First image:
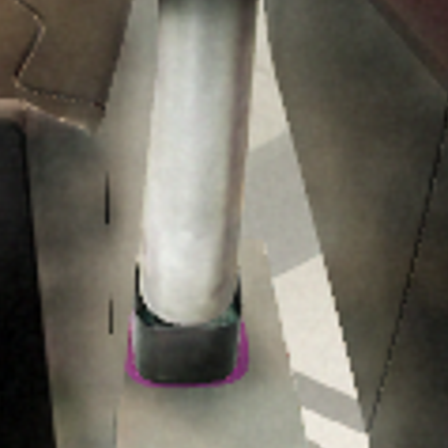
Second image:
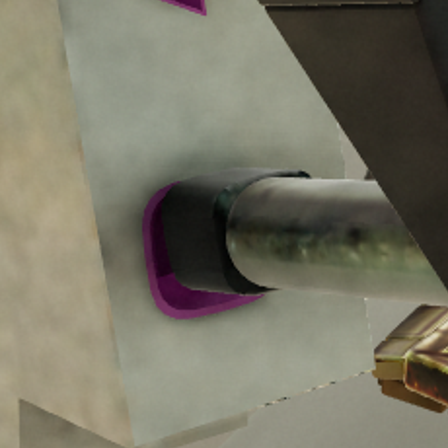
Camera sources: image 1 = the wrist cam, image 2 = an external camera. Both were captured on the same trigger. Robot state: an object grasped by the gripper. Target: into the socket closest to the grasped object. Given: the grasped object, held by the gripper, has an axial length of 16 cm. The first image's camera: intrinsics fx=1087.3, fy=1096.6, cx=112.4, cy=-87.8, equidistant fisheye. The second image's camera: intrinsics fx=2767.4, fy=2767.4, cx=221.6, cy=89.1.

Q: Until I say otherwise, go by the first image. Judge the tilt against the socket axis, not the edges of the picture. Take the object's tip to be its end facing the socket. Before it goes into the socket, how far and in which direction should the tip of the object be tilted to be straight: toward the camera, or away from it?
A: 6° toward the camera

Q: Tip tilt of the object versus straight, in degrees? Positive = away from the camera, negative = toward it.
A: +6°

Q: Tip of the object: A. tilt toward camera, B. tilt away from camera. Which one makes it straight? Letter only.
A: A

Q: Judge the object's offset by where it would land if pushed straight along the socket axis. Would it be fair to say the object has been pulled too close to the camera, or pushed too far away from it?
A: pulled

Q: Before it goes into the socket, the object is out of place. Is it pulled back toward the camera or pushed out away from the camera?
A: Pulled back

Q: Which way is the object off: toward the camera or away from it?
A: Toward the camera, 2 mm.
